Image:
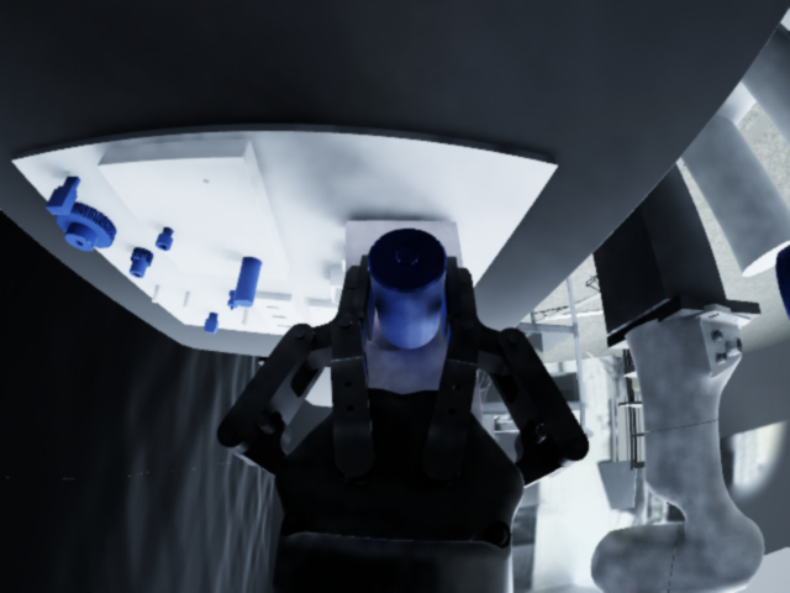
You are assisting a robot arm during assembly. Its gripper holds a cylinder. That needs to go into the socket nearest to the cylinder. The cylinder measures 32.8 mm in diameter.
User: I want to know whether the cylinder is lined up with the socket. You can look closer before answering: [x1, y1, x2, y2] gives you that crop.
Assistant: [310, 230, 490, 410]
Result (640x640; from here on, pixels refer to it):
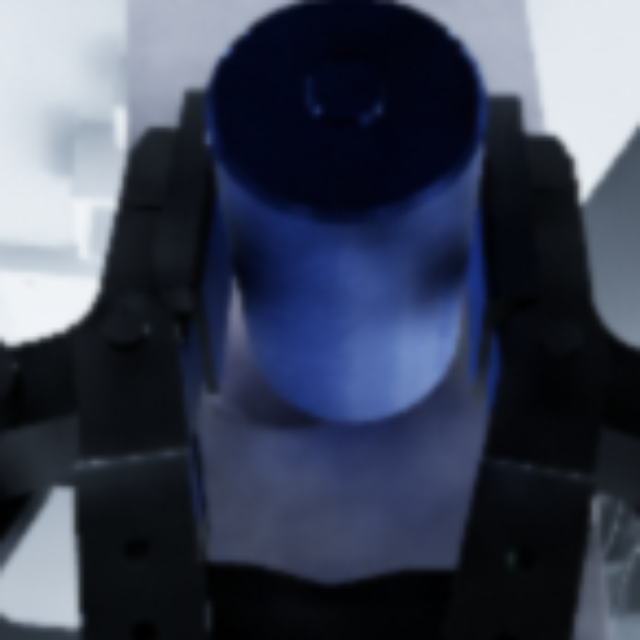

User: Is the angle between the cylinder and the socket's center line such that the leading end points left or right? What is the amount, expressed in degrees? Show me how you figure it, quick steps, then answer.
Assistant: Leading end at [352, 325]
50 mm back along its center line: [347, 145]
If it were straight, that would be at [408, 192]
The difference has a component of 72.5 px left
At about 8.32 px/mm, that's 72.5 / 8.32 = 8.7 mm
Its tail end leans asin(8.7 / 50) = 10° that way, so its leading end points right
So: 10 deg right

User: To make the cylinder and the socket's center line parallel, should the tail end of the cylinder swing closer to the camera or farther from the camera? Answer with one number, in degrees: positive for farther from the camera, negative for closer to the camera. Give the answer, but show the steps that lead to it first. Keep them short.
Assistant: Leading end at [352, 325]
50 mm back along its center line: [347, 145]
If it were straight, that would be at [408, 192]
The difference has a component of 28.9 px farther from the camera
At about 7.41 px/mm, that's 28.9 / 7.41 = 3.9 mm
Its tail end leans asin(3.9 / 50) = 4° that way, so its leading end points closer to the camera
So: -4

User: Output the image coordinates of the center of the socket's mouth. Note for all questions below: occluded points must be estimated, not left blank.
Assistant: [285, 326]

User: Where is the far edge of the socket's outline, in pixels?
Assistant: [317, 234]

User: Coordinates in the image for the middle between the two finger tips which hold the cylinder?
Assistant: [352, 168]

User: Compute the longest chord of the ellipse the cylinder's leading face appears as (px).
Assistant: 211

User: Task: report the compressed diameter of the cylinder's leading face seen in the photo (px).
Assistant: 188

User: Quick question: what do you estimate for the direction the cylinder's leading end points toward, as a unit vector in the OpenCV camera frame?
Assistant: [0.05, 0.50, 0.87]

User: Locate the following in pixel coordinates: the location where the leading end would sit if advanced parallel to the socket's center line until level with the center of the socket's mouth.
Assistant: [348, 336]
